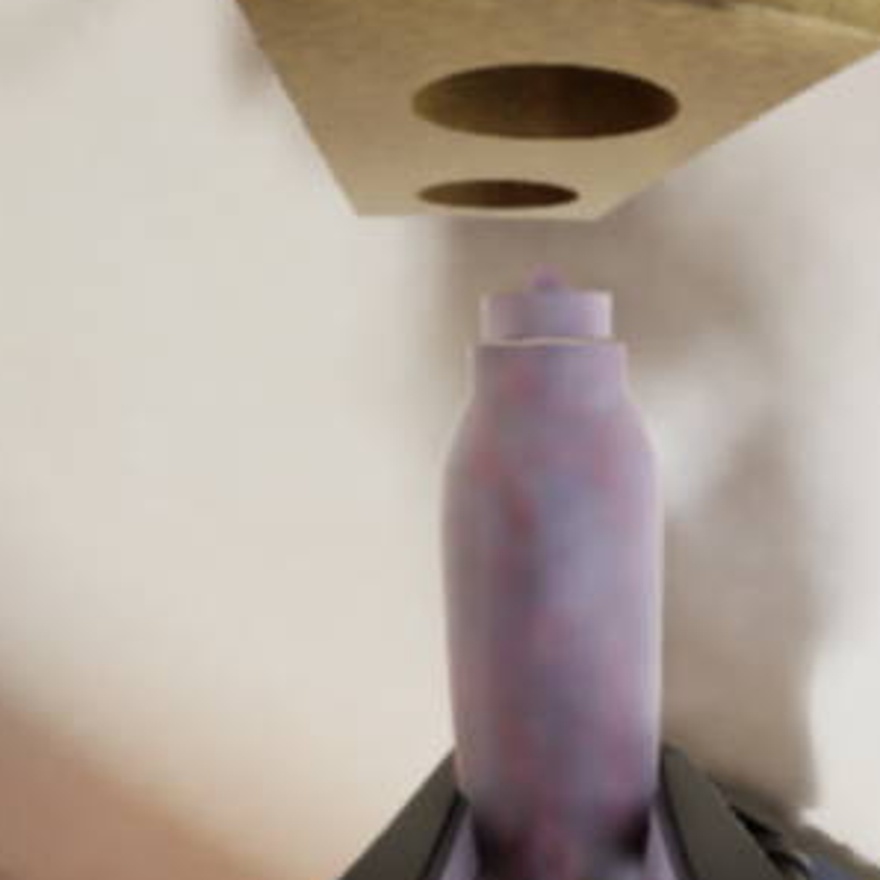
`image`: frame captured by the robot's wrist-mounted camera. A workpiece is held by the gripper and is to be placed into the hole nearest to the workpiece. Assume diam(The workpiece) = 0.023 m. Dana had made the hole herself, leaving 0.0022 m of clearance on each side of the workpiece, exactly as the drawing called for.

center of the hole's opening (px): (545, 107)
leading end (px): (546, 264)
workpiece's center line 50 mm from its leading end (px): (556, 731)
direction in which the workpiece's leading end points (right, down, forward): [-0.01, -0.98, -0.22]
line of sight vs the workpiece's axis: 84 degrees
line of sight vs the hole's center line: 73 degrees
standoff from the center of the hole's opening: 16.8 mm
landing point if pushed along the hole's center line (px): (550, 103)
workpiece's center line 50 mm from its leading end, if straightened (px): (543, 727)
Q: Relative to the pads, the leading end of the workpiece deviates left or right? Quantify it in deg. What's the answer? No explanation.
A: 0 degrees
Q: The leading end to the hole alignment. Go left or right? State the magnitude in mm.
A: left, 0.5 mm
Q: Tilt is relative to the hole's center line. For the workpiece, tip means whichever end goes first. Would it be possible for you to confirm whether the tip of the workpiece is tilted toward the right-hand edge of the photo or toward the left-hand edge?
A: It is tilted toward the left-hand edge.
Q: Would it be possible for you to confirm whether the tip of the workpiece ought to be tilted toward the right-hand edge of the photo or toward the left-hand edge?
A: It ought to be tilted toward the right-hand edge.
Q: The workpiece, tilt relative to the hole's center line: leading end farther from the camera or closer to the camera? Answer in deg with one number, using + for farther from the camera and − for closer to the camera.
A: 1
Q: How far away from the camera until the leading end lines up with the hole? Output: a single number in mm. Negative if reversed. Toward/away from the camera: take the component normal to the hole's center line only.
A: 1.7
